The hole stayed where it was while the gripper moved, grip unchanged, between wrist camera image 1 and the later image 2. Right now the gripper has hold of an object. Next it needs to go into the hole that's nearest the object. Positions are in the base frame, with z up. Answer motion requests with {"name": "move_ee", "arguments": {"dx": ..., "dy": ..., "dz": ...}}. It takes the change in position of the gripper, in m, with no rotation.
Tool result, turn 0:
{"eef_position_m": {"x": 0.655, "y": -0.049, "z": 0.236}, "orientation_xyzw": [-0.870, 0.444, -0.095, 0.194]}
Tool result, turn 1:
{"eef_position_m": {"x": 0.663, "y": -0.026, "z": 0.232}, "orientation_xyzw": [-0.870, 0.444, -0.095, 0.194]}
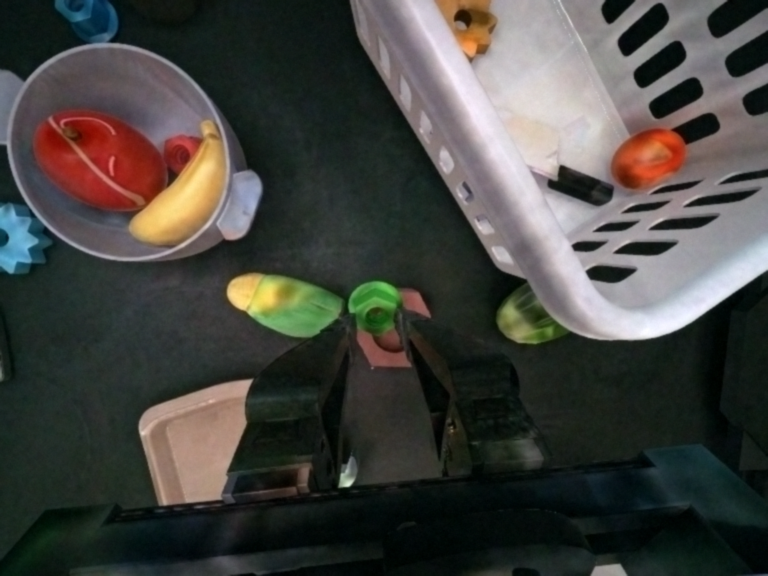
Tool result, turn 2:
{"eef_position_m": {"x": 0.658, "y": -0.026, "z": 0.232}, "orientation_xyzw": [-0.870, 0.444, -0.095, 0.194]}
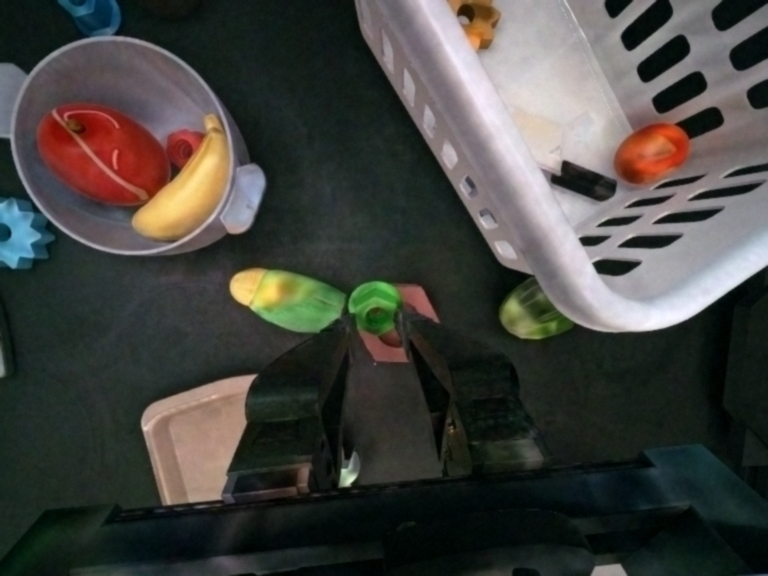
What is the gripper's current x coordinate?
0.658 m
